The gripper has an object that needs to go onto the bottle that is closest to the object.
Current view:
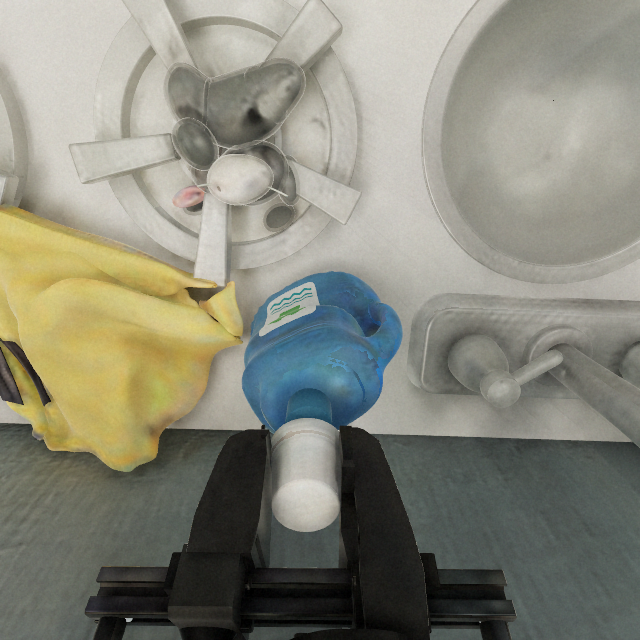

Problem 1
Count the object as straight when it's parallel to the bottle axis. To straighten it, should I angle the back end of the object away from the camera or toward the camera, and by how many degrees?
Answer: Toward the camera, 3 degrees

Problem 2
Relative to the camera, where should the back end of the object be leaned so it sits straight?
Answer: Toward the camera

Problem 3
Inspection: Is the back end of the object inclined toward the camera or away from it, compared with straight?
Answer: The back end is inclined 3° away from the camera.

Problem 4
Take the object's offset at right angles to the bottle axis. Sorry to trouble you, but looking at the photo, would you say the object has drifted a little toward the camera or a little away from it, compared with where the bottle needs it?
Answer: away

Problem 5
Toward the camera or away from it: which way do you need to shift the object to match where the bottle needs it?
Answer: Toward

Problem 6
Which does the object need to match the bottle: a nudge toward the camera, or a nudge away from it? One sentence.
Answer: It needs a nudge toward the camera.
